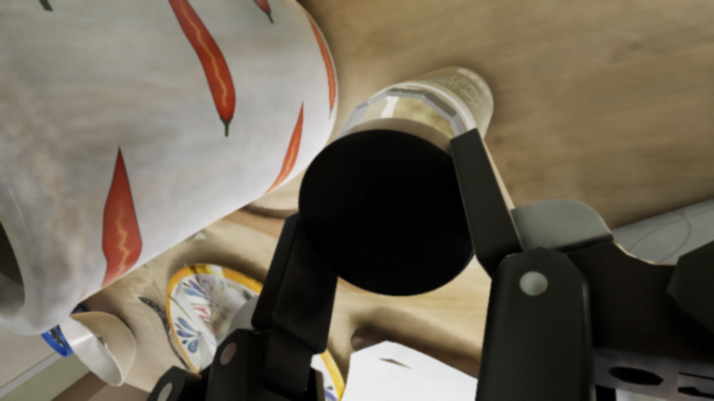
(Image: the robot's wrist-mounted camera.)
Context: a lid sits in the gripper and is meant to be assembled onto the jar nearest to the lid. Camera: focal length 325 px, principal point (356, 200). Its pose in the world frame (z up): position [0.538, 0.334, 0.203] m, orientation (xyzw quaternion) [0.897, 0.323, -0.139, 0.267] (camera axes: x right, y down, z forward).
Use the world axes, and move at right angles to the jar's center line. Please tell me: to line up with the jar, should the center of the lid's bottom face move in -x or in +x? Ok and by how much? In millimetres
-x, 7.7 mm
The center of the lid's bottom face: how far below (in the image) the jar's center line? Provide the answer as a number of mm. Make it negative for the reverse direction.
+8.1
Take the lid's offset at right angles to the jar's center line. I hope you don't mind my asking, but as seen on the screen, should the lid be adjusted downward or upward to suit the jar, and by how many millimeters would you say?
Upward, 8.1 mm
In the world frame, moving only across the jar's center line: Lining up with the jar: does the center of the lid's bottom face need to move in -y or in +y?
+y
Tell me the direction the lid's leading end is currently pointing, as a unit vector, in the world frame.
[-0.10, -0.07, -0.99]
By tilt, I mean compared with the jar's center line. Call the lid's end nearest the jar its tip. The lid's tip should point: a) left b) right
b
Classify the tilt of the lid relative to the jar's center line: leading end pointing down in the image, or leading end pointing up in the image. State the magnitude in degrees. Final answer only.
0°
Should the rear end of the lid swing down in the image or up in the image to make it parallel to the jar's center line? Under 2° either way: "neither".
neither
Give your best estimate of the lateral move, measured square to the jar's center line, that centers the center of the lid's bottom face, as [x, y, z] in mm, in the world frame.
[-7.7, 4.6, 0.0]
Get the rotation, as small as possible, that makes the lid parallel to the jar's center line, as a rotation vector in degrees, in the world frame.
[4, -6, 0]
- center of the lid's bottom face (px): (391, 202)
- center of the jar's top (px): (396, 160)
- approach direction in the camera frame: [0.42, -0.39, 0.82]
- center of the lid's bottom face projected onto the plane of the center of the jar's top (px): (406, 185)
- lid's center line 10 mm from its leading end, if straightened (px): (379, 216)
